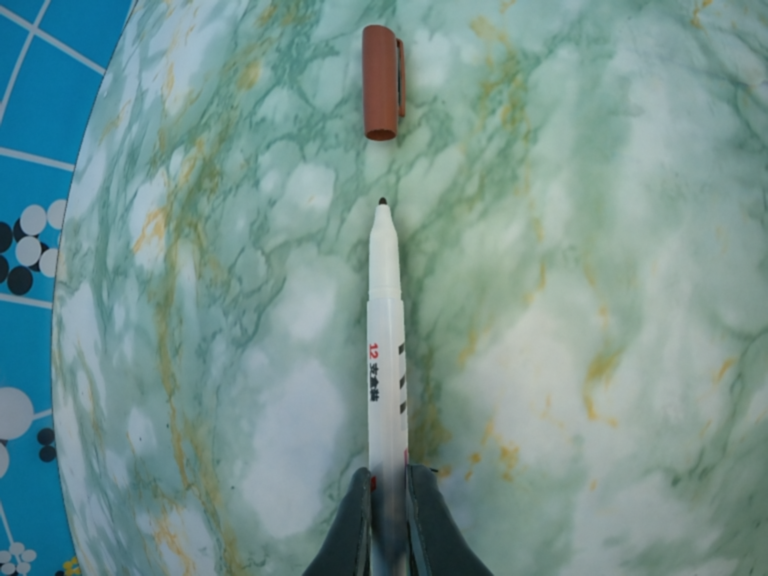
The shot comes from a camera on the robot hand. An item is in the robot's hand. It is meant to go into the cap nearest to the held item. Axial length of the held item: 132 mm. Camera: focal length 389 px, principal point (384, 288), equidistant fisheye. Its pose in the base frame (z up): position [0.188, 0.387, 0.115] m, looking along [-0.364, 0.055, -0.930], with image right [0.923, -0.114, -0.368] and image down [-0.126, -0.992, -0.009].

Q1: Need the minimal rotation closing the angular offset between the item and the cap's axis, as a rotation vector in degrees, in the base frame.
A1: [14, -1, -6]
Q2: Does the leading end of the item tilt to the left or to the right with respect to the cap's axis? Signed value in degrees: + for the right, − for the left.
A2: 0
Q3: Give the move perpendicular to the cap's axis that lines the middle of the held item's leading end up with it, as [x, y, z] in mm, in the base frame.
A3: [-0.3, 0.0, -0.3]
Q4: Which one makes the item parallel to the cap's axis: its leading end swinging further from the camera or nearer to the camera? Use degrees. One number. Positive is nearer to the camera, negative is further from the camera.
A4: 15
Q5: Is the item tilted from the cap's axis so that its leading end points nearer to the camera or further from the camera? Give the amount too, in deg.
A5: further, 15°
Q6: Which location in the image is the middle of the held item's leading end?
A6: (382, 197)
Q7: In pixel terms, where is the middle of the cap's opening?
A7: (380, 135)
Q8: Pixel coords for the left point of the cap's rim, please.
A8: (366, 135)
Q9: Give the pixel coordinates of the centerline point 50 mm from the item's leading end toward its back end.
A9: (386, 364)
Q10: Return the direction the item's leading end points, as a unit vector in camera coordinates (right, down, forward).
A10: [-0.02, -0.96, 0.27]
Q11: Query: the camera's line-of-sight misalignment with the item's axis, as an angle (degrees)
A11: 61°
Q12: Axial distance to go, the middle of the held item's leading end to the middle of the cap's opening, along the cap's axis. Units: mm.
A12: 20.8 mm
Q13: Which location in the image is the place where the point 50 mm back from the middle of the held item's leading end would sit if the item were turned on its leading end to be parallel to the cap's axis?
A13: (385, 362)
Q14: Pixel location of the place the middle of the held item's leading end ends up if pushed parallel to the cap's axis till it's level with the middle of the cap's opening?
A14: (381, 134)
